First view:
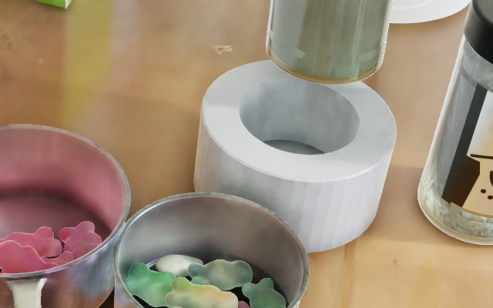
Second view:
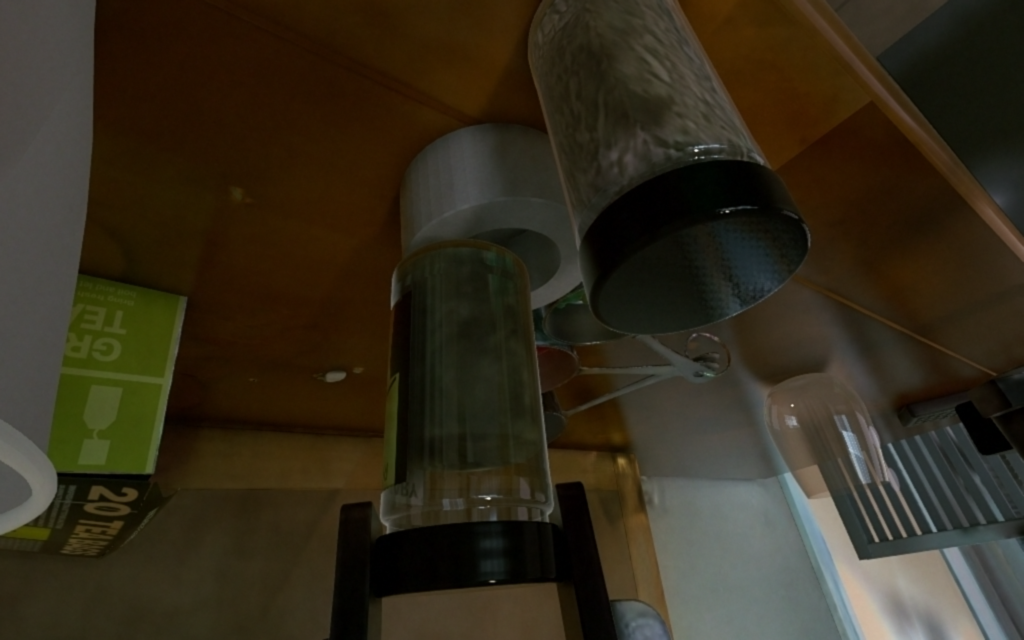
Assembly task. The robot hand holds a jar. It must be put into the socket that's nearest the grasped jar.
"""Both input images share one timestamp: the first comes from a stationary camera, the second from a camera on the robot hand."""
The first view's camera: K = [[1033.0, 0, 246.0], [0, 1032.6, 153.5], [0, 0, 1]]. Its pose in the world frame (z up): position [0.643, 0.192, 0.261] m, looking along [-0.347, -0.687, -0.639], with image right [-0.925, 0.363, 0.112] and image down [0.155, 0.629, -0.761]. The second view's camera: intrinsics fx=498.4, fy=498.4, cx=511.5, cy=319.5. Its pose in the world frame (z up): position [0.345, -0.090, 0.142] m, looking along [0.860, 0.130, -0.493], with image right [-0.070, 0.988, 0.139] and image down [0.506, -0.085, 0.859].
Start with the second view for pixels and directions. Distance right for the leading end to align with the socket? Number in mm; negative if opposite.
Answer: +14.3
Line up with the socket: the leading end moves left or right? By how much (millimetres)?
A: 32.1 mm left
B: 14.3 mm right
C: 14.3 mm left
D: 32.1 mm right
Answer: B
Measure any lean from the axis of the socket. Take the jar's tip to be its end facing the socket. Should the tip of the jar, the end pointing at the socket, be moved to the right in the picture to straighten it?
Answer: No
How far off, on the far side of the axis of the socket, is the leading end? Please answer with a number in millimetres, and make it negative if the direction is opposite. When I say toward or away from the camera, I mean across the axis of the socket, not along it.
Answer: -16.2
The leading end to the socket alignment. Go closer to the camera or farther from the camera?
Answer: farther
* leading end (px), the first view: (323, 55)
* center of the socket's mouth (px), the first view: (299, 115)
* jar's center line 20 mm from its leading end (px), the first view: (330, 7)
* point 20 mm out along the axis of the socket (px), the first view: (307, 70)
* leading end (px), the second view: (461, 278)
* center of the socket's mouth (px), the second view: (502, 267)
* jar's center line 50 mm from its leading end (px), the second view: (465, 427)
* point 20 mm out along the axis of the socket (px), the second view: (509, 314)
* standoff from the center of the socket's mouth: 13.5 mm
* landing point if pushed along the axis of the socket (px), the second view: (458, 245)
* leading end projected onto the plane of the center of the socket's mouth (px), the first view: (318, 84)
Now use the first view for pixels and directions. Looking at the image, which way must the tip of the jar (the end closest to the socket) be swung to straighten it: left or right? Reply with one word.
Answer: left
